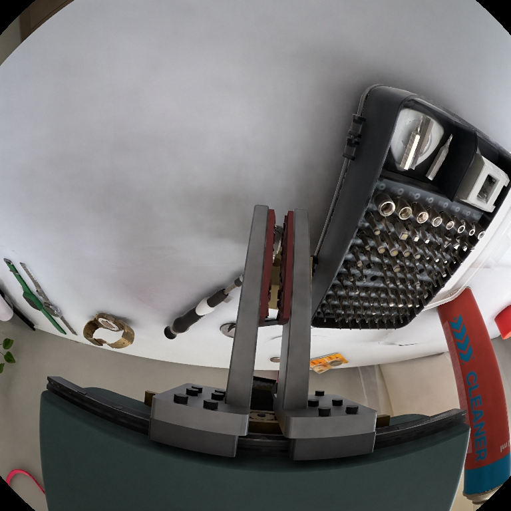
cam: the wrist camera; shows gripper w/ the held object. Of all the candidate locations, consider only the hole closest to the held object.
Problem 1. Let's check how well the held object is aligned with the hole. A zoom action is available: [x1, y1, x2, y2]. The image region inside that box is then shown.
[230, 200, 330, 300]
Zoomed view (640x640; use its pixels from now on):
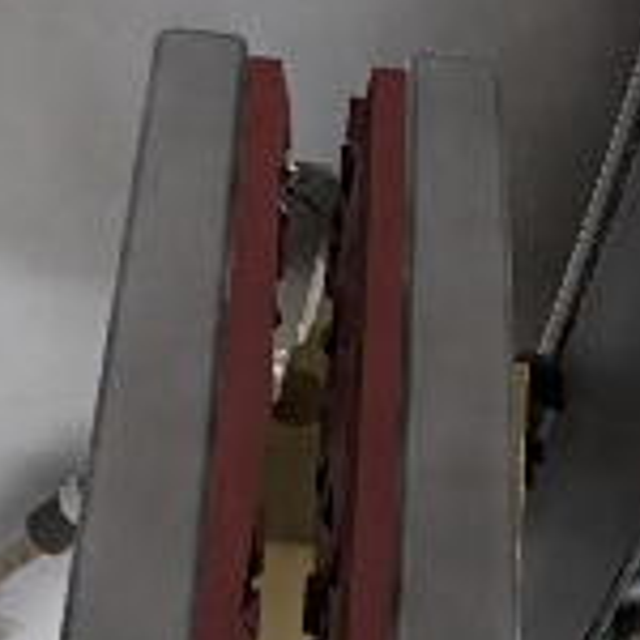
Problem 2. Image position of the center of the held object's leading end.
[266, 383]
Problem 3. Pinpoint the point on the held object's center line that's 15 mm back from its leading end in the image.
[289, 279]
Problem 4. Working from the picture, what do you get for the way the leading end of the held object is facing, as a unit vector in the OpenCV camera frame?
[-0.05, 0.50, 0.87]
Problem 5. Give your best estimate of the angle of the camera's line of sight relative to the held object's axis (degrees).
30 degrees
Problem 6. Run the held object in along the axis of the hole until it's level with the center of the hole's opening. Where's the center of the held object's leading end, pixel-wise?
[264, 391]
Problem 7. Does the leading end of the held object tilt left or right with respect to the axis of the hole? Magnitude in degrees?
Right, 3 degrees
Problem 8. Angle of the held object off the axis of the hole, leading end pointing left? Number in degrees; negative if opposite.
-3
